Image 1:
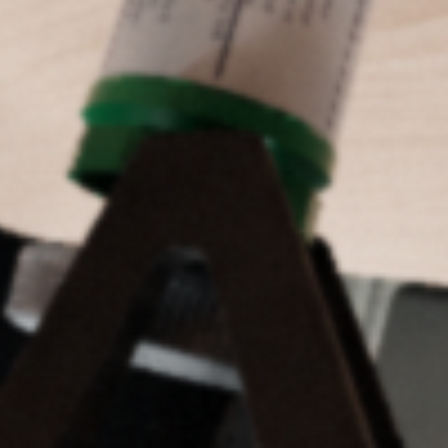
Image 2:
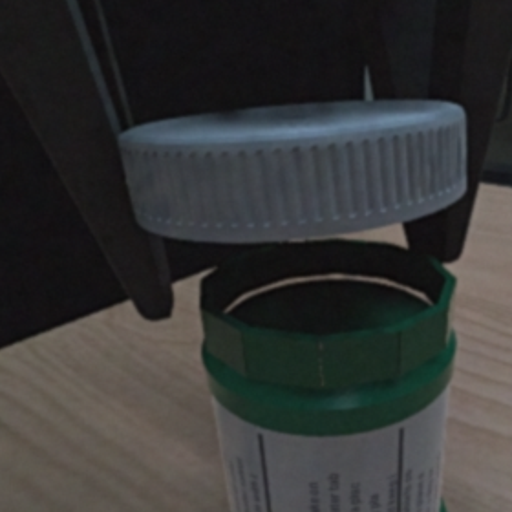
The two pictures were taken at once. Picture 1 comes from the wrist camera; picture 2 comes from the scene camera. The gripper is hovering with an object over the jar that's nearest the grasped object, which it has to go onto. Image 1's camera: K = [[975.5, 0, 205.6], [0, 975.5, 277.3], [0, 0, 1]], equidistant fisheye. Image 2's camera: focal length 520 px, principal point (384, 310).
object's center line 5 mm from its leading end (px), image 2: (301, 151)
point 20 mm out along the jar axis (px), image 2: (324, 126)

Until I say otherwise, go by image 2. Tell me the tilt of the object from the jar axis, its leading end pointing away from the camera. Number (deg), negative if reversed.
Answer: -1.2
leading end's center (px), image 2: (306, 191)
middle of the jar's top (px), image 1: (188, 210)
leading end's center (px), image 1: (169, 293)
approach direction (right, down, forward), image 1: [0.27, -0.96, 0.09]

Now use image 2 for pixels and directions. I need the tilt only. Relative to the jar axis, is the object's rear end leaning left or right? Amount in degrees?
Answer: 4.1 degrees left

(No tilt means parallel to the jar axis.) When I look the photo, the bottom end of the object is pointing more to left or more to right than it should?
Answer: right
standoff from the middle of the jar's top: 11.9 mm
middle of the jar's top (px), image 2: (329, 278)
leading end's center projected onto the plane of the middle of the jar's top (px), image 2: (310, 276)
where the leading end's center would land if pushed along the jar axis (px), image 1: (193, 208)
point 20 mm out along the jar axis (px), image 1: (148, 350)
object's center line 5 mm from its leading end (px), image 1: (159, 328)
